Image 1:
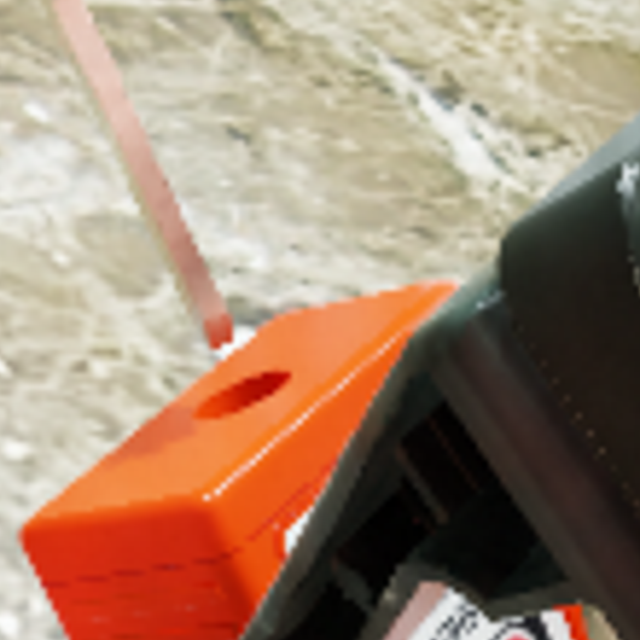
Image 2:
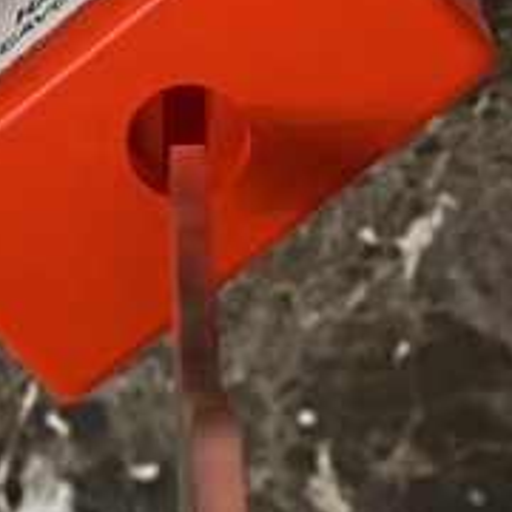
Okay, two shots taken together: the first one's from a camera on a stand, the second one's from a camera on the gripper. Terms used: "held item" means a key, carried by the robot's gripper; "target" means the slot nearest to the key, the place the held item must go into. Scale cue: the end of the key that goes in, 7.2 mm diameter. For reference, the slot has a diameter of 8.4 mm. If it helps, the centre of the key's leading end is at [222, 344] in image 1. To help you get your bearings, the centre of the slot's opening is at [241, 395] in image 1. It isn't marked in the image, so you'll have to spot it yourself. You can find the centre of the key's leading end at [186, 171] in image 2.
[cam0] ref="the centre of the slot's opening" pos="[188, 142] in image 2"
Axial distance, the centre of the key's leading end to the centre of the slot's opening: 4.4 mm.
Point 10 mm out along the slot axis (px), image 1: [189, 280]
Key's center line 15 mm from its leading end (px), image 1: [139, 166]
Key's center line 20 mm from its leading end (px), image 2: [196, 371]
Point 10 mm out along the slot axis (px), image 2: [192, 222]
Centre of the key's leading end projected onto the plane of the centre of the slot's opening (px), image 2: [185, 138]
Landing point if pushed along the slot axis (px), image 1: [245, 394]
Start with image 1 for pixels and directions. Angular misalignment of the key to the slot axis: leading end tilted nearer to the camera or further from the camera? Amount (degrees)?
2° nearer
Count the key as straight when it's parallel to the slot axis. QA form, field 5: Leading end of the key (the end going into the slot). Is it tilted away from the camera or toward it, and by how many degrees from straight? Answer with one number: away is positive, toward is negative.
-2°
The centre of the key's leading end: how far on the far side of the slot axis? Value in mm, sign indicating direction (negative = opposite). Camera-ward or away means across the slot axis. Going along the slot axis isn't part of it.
-0.3
